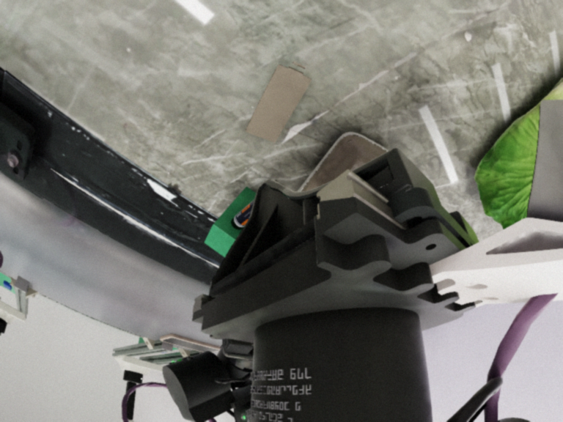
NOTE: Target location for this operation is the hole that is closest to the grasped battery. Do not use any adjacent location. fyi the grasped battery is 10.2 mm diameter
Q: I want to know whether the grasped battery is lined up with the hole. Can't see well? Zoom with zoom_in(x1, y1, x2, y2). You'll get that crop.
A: zoom_in(200, 170, 300, 270)
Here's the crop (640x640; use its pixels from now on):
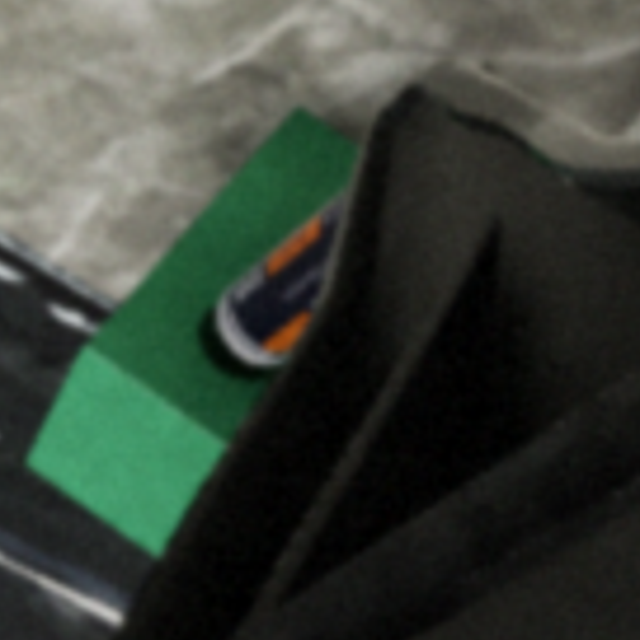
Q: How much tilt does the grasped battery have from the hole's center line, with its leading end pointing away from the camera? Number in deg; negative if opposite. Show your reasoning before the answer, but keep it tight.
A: Leading end at (253, 326)
10 mm back along its center line: (300, 288)
If it were straight, that would be at (286, 274)
The difference has a component of 3.6 px closer to the camera
At about 6.6 px/mm, that's 3.6 / 6.6 = 0.5 mm
Its tail end leans asin(0.5 / 10) = 3° that way, so its leading end points farther from the camera
=> +3
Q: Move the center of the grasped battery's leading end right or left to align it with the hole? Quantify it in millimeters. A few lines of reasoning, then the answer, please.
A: Leading end at (253, 326), hole at (242, 341)
Gap along the axis ≈ 2.6 mm
Pushed straight in, it lands at (245, 339)
Its miss has a component of 1.3 px right
Scale that way ≈ 8.78 px/mm
Offset = 1.3 / 8.78 = 0.1 mm
=> 0.1 mm left
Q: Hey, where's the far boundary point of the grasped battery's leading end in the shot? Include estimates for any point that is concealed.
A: (272, 297)
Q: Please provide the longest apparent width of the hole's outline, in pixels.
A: 95
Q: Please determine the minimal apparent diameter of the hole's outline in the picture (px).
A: 71
